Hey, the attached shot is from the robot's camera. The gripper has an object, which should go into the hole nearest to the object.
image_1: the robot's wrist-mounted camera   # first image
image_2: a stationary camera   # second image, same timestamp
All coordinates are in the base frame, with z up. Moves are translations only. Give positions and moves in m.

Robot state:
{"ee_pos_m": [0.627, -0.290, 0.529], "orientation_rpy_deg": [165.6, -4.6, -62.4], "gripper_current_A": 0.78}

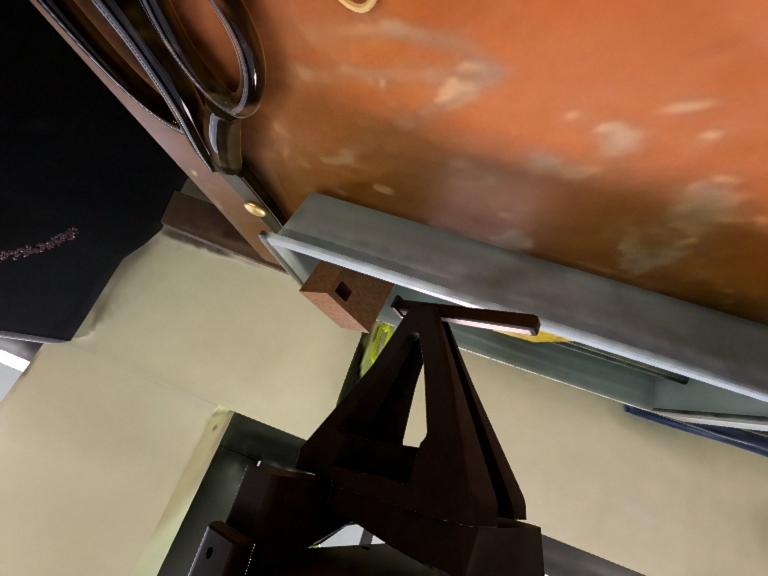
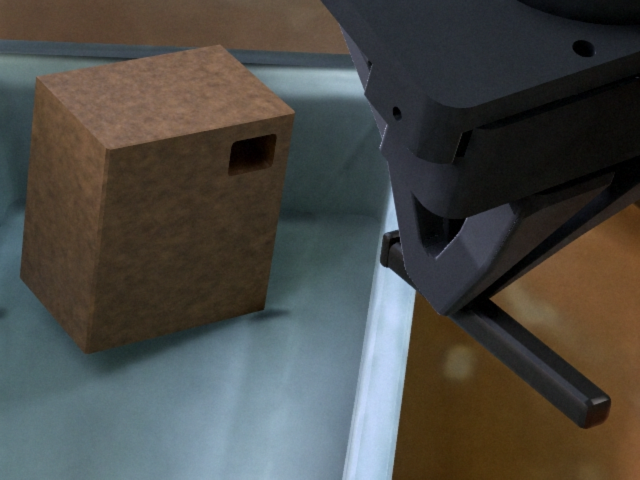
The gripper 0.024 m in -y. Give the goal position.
[0.627, -0.314, 0.529]
